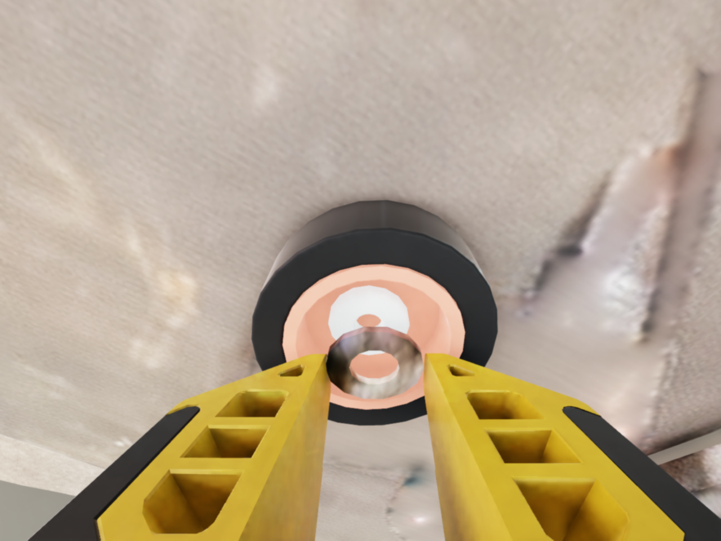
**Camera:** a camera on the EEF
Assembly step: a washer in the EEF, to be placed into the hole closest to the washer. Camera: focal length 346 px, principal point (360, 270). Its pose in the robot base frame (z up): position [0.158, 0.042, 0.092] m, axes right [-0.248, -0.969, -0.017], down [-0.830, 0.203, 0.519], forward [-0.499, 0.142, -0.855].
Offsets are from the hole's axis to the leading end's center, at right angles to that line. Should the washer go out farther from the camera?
No
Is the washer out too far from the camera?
Yes
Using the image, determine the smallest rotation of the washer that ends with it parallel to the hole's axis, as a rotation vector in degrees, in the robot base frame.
[1, 1, 0]
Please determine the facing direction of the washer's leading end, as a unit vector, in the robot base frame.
[0.02, -0.02, -1.00]
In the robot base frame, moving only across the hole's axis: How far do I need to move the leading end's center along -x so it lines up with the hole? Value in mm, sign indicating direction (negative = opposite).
-1.9
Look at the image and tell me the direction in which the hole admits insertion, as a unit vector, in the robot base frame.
[0.00, 0.00, -1.00]
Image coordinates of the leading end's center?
(374, 362)
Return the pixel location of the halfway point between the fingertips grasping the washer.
(374, 367)
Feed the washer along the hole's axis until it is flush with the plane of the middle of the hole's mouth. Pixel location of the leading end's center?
(374, 352)
